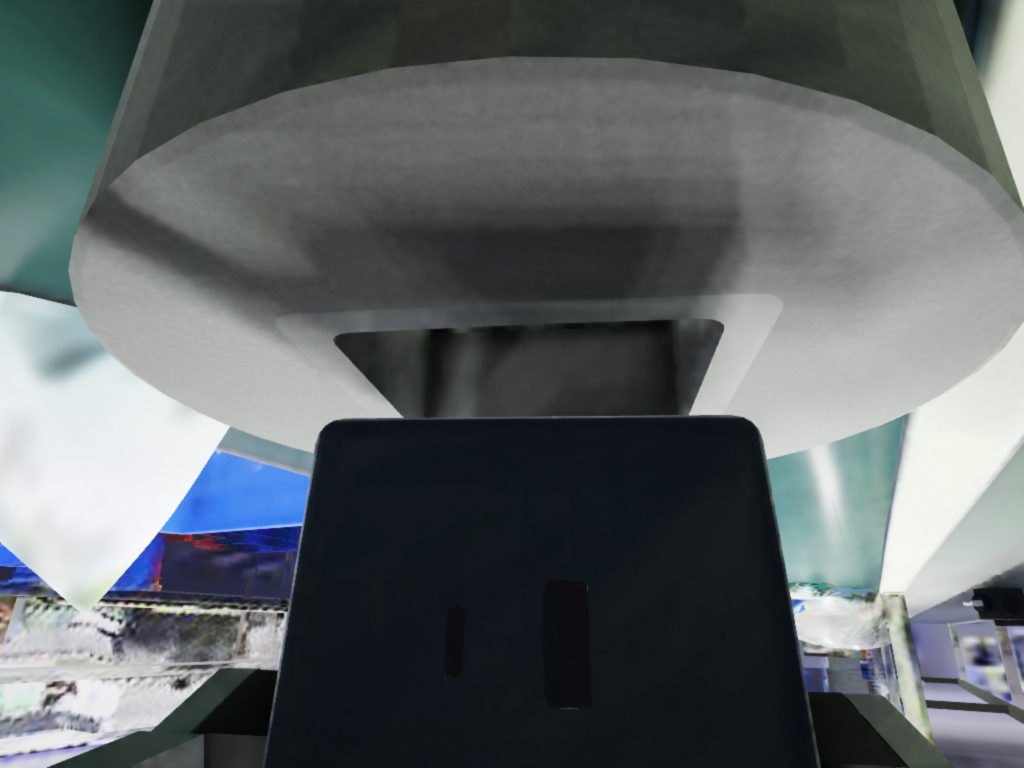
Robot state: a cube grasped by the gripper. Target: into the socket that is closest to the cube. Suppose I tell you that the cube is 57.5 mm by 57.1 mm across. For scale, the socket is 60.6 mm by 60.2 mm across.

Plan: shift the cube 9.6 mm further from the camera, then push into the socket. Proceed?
No. Swing the cube's tail end 5 degrees further from the camera, pivoting on its leading end. Twist it 4 degrees anticlockwise, as seen from its tail end. Then make that move, and push it straight in.
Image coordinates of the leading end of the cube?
x=538, y=473
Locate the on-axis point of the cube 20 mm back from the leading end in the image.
x=538, y=598
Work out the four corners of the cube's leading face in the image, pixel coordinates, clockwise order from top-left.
x=325, y=409, x=751, y=405, x=673, y=513, x=410, y=514
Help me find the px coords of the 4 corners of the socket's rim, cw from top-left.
x=324, y=332, x=729, y=316, x=679, y=438, x=426, y=442
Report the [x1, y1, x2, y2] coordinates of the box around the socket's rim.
[324, 316, 729, 442]
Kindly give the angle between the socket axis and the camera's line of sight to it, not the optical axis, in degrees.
70
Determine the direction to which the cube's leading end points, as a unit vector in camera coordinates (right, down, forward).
[0.01, -0.90, 0.44]
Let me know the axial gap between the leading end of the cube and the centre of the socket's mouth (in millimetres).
17.4
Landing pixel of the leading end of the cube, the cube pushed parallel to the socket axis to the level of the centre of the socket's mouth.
x=539, y=377
